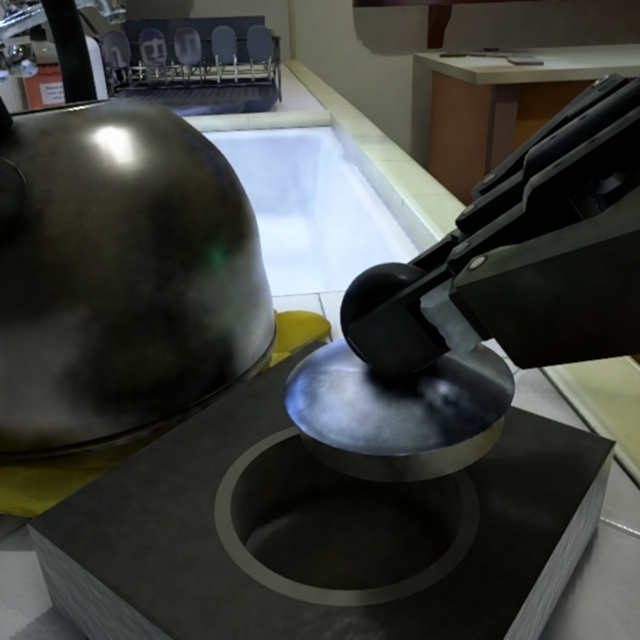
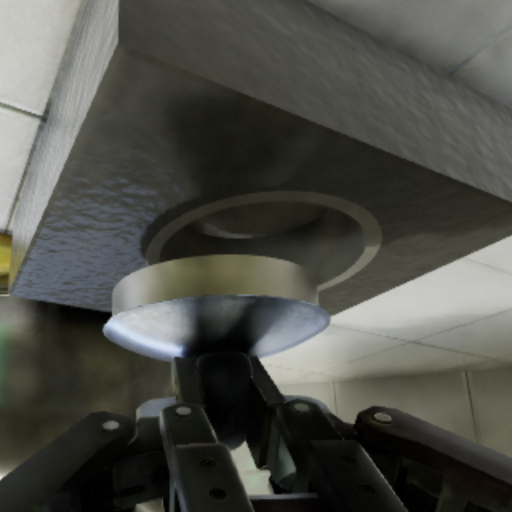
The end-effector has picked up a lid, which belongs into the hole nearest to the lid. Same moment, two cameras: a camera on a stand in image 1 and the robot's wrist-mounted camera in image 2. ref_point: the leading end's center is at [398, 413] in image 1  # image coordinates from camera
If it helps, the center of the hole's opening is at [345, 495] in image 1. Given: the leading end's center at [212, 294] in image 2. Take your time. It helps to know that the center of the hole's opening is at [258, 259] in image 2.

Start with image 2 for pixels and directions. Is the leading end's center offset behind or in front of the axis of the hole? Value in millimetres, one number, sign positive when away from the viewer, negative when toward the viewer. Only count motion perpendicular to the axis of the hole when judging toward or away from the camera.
-18
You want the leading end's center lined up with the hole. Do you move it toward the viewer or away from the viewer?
away
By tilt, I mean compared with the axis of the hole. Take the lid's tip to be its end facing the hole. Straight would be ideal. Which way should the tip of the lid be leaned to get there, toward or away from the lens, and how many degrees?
Away from the lens, 5°
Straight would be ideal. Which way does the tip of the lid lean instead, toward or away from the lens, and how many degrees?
Toward the lens, 5°
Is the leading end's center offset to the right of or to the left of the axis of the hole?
left
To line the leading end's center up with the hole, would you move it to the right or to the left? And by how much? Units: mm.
17 mm right
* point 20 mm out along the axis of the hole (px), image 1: [344, 446]
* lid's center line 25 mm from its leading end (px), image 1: [393, 349]
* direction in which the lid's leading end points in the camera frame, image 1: [0.12, 0.89, 0.44]
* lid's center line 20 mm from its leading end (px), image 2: [214, 352]
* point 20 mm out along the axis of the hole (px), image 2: [260, 309]
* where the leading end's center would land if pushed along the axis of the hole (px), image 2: [210, 239]
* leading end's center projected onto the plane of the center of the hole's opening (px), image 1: [397, 462]
